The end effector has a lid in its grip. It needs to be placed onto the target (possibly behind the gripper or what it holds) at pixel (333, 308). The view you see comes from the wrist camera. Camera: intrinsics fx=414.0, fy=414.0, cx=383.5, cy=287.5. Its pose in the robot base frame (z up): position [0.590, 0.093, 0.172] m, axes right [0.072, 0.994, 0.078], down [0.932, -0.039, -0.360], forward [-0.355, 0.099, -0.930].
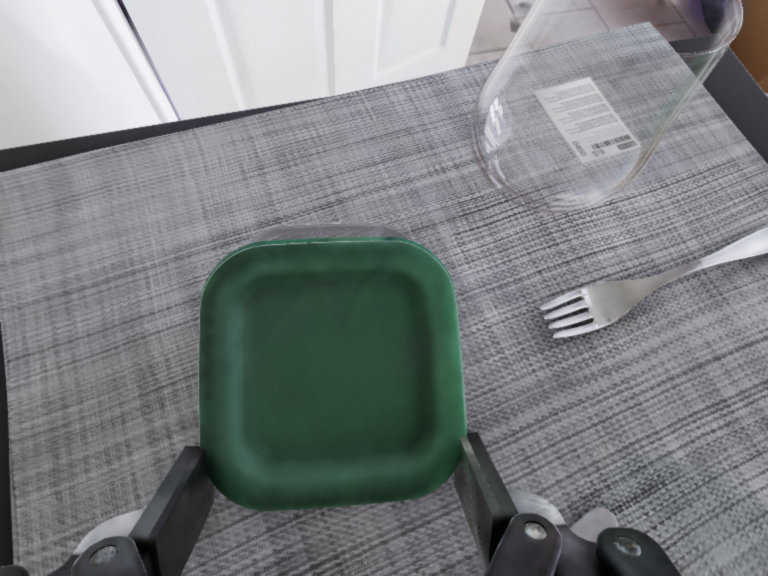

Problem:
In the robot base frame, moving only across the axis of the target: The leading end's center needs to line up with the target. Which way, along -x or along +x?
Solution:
-x
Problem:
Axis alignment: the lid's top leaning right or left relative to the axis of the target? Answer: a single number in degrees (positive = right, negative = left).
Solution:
0
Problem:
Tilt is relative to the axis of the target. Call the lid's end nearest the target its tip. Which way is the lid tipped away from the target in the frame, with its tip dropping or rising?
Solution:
rising
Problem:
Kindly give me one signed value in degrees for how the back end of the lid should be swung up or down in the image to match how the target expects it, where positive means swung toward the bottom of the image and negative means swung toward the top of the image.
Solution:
-14°
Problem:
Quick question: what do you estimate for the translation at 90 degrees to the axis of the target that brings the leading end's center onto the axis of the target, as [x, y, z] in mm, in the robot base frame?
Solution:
[-27.8, -0.1, 0.0]
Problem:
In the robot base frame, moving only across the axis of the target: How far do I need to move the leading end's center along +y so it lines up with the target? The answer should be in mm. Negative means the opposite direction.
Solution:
-0.1
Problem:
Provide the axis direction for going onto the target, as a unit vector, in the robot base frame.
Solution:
[0.00, 0.00, -1.00]
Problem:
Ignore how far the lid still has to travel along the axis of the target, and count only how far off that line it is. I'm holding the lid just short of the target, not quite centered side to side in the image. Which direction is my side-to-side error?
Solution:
Rightward.
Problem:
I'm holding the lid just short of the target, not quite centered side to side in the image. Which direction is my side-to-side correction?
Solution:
Leftward.
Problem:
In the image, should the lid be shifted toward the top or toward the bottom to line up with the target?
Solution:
Toward the top
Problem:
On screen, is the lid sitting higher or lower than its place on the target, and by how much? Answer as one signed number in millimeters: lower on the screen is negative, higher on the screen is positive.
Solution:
-27.7 mm
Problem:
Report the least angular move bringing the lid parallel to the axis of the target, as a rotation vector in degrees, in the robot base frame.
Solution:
[-1, -13, 0]
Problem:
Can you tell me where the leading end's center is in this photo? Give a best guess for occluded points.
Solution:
(333, 364)
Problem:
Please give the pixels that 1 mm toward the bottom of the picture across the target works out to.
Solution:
2.3
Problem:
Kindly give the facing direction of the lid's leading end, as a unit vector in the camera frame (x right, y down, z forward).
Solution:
[-0.08, 0.13, 0.99]
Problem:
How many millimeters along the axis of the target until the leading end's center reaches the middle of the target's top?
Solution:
22.2 mm
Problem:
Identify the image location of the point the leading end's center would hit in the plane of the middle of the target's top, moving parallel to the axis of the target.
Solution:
(335, 374)
